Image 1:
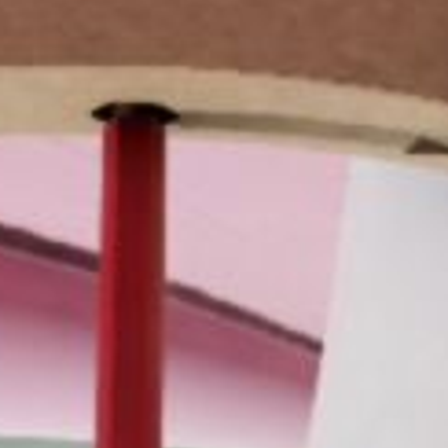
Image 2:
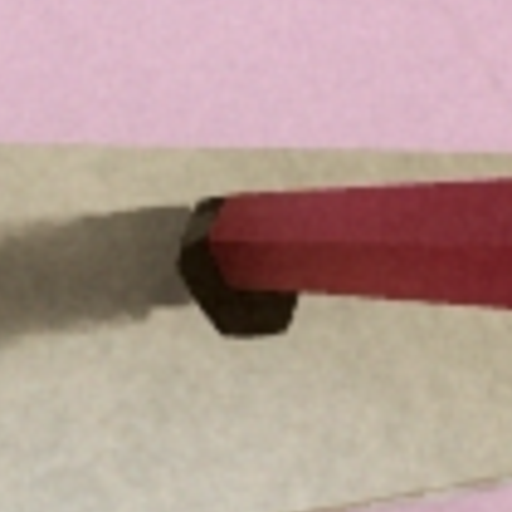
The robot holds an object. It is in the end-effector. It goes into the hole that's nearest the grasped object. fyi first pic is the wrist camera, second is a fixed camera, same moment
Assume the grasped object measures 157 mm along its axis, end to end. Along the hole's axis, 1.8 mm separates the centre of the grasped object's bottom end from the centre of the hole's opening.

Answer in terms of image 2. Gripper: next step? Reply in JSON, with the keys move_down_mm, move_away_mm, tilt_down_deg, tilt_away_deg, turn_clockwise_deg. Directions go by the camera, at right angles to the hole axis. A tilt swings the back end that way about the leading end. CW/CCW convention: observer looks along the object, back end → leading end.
{"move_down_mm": 1.4, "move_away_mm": -0.8, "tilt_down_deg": -16, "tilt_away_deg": 8, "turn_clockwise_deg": 0}
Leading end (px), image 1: [134, 129]
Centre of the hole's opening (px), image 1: [135, 115]
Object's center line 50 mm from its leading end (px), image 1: [128, 430]
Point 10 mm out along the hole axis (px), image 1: [134, 176]
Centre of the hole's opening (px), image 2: [242, 264]
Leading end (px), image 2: [251, 239]
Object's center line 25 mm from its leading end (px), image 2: [456, 241]
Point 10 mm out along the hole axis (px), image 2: [307, 226]
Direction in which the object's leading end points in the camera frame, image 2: [-0.50, 0.18, 0.85]
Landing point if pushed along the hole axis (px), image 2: [240, 246]
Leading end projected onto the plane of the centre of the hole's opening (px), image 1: [134, 118]
